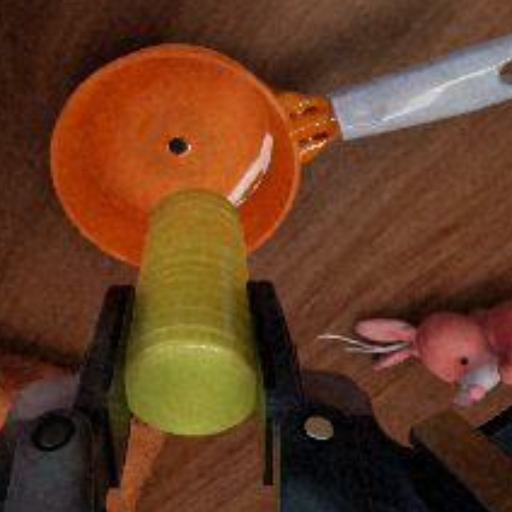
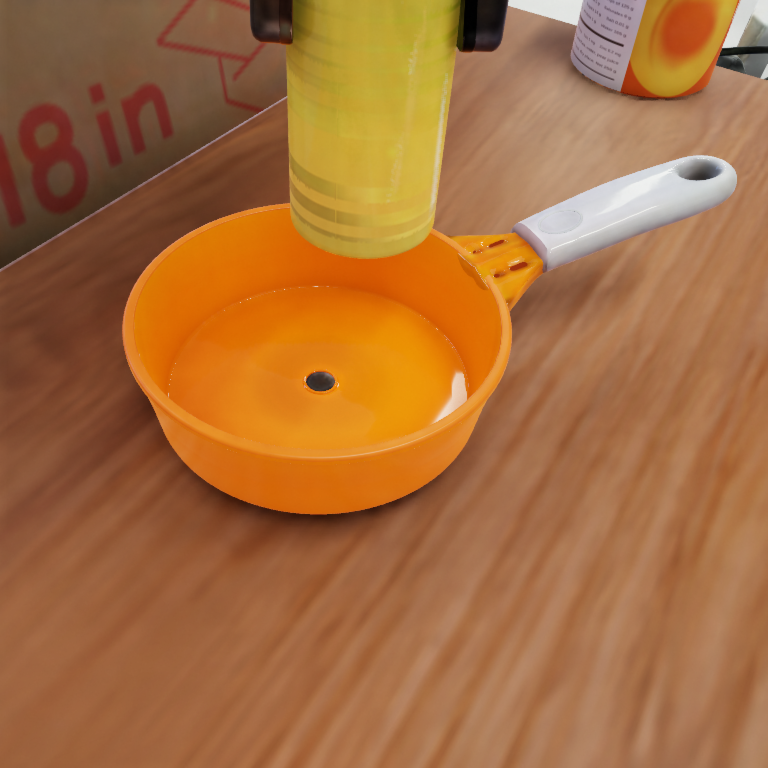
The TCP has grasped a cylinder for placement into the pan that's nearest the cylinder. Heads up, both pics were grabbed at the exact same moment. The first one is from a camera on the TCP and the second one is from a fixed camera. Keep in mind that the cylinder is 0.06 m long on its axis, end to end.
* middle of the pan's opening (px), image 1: (173, 174)
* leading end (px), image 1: (195, 227)
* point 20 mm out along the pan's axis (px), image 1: (170, 203)
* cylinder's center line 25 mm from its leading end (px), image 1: (193, 281)
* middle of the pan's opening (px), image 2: (321, 308)
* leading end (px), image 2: (362, 216)
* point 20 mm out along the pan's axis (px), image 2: (322, 237)
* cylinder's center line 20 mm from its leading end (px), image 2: (367, 126)
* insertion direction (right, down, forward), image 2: [-0.07, 0.70, 0.72]
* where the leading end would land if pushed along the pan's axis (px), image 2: (356, 320)
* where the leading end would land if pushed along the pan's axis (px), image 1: (196, 183)
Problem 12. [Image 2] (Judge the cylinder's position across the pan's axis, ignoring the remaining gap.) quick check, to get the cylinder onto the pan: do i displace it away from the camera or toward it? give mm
away from the camera, 4 mm
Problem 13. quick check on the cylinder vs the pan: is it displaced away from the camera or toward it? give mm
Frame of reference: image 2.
toward the camera, 4 mm
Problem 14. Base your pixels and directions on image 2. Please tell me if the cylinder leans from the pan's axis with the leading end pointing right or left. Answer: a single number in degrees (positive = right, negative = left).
0
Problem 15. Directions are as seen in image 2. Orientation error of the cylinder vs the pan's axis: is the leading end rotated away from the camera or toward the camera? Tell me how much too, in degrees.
1 degree away
